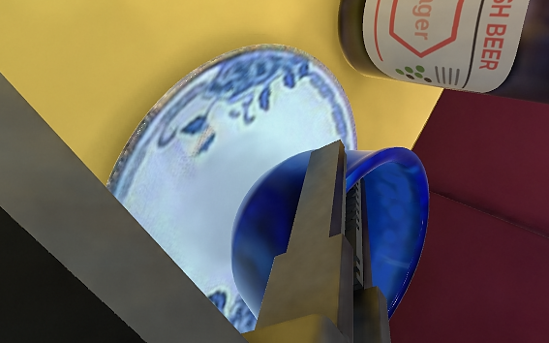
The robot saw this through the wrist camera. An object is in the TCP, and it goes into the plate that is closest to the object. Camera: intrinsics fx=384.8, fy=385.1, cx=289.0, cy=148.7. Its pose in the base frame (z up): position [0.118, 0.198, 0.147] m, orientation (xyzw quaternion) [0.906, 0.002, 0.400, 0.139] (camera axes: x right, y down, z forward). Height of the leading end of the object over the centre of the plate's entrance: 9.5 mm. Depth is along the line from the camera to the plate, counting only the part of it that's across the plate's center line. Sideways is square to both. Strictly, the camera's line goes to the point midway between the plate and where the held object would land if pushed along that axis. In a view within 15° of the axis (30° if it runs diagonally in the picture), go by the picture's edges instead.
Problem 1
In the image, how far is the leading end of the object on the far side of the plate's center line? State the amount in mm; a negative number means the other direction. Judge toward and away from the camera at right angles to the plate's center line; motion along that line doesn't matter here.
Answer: 0.9
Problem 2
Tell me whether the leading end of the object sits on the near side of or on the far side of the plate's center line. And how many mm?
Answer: Far side, 0.9 mm
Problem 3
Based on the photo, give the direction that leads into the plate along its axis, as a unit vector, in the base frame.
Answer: [0.00, 0.00, -1.00]
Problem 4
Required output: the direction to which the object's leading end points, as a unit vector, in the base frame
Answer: [0.01, 0.00, -1.00]
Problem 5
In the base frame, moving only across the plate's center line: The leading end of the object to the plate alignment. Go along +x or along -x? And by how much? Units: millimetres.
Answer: -x, 1.4 mm
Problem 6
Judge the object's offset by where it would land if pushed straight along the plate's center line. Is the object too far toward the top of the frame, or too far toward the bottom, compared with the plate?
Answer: Too far toward the top
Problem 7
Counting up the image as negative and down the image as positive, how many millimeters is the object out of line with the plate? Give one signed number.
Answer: -1.2 mm
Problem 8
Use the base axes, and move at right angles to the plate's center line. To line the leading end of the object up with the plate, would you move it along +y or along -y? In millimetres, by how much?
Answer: -y, 0.5 mm
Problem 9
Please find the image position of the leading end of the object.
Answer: (279, 218)
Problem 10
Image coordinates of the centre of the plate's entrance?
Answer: (264, 212)
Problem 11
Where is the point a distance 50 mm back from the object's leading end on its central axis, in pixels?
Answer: (363, 263)
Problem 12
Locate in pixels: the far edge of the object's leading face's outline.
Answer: (310, 234)
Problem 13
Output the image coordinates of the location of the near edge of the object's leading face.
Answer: (240, 197)
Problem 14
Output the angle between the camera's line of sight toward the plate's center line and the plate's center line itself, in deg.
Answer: 50°
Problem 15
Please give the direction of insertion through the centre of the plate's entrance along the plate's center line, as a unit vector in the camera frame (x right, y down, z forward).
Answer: [-0.72, -0.25, 0.64]
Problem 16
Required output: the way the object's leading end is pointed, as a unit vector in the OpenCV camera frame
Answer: [-0.71, -0.26, 0.65]
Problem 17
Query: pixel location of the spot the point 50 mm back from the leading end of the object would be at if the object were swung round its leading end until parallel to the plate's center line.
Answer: (364, 262)
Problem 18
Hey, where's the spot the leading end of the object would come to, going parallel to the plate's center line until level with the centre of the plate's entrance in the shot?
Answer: (266, 211)
